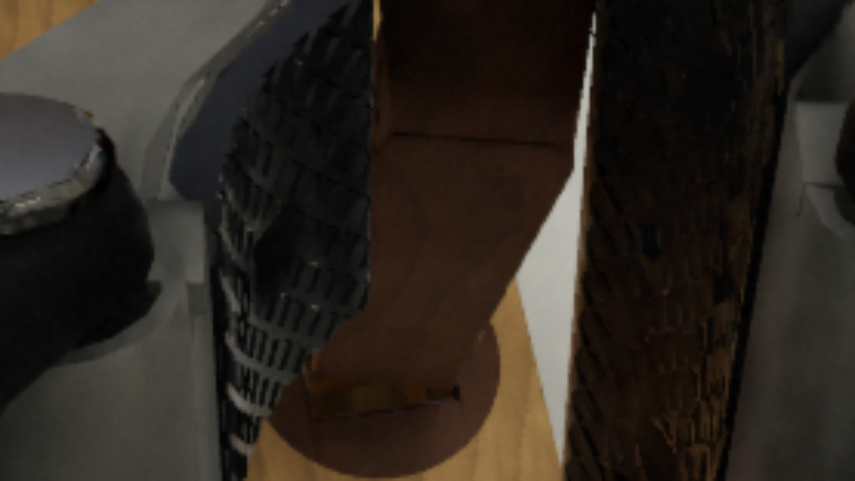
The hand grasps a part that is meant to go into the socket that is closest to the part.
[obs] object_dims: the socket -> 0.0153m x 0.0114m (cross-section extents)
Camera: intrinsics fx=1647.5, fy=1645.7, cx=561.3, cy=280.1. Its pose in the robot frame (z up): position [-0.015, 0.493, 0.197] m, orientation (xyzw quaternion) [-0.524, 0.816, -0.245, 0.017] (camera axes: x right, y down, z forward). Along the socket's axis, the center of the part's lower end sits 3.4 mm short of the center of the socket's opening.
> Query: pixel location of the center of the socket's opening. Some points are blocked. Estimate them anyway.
(376, 357)
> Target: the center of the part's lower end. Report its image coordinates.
(381, 345)
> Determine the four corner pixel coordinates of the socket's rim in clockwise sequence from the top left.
(295, 316), (435, 300), (456, 398), (313, 417)
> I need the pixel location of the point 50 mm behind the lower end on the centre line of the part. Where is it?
(451, 160)
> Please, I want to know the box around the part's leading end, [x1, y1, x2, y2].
[315, 299, 444, 392]
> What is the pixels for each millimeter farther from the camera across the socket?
8.3
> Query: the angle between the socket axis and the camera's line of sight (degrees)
23°
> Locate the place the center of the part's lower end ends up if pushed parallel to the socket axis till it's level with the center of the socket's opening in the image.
(377, 357)
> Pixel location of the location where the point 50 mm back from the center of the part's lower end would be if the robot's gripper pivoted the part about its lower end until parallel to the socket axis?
(462, 112)
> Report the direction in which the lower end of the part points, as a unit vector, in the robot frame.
[0.07, -0.05, -1.00]
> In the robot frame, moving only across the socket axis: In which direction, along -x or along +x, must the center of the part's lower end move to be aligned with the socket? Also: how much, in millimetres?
+x, 0.1 mm
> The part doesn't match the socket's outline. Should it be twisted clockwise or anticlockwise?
anticlockwise
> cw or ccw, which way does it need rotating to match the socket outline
ccw
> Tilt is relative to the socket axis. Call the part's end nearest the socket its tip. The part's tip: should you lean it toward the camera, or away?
toward
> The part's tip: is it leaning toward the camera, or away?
away
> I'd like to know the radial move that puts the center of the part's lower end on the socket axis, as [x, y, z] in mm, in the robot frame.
[0.1, 0.1, 0.0]
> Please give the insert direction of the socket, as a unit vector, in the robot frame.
[0.00, 0.00, -1.00]
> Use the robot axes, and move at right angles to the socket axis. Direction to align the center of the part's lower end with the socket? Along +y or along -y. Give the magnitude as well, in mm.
+y, 0.1 mm
